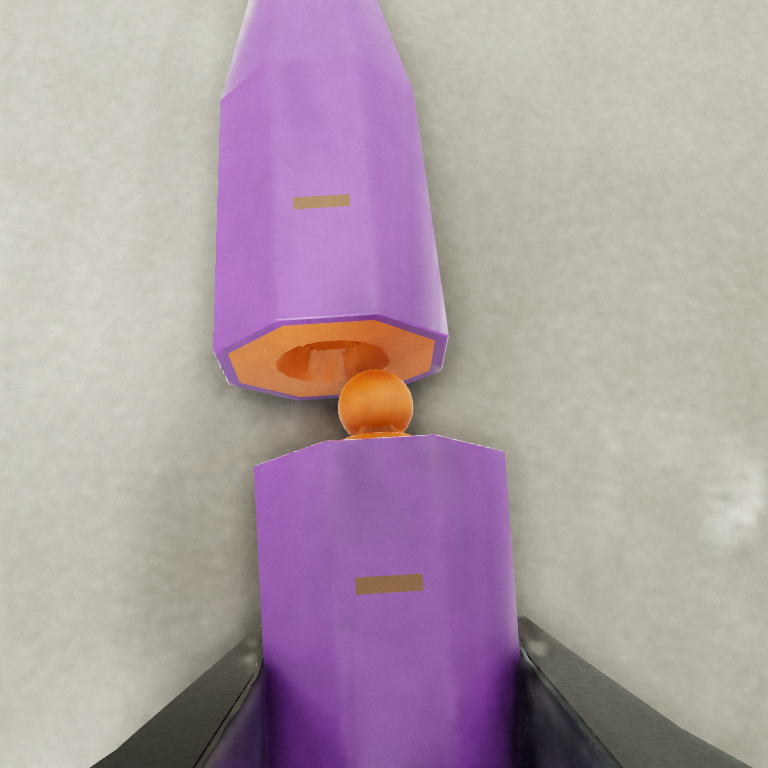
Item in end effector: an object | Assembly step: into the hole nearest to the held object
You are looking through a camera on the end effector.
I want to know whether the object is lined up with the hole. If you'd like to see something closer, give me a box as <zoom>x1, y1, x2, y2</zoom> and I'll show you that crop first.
<zoom>220, 280, 570, 630</zoom>
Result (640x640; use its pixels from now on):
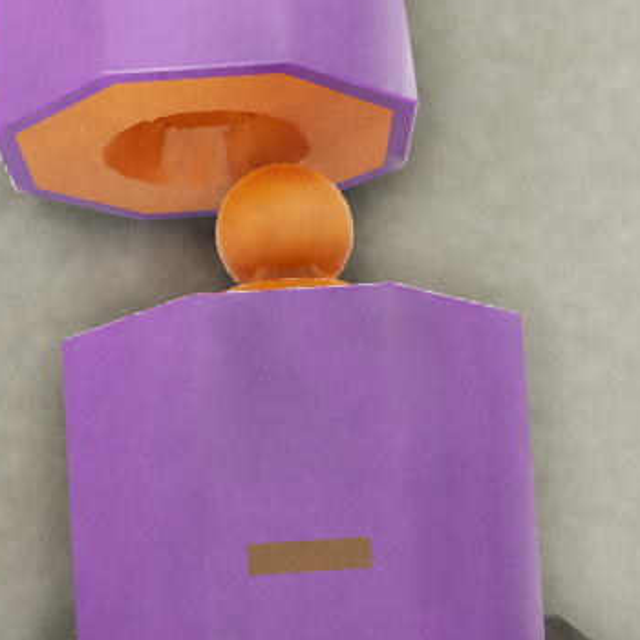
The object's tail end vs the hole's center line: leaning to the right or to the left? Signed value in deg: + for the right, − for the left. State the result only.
-0.6
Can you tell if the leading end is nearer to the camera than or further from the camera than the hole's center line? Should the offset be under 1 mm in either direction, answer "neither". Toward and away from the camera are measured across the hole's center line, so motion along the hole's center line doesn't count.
nearer
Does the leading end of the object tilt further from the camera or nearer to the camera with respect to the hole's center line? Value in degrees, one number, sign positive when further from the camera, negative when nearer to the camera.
0.7
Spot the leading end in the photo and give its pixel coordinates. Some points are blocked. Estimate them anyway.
x=280, y=168
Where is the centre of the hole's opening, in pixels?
x=207, y=149
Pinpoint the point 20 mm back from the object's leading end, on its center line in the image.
x=295, y=411
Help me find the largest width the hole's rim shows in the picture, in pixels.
200
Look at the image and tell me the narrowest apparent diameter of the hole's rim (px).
70
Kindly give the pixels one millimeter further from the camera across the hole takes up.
4.2
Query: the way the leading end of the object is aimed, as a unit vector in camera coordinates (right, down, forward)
[-0.06, -0.94, 0.33]
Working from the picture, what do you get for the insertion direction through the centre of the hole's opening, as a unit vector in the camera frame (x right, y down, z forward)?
[-0.07, -0.94, 0.32]
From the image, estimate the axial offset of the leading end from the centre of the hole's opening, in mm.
2.9
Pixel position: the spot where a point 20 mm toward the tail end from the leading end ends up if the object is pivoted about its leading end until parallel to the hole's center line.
x=298, y=412
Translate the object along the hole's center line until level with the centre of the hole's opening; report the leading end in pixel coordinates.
x=278, y=134
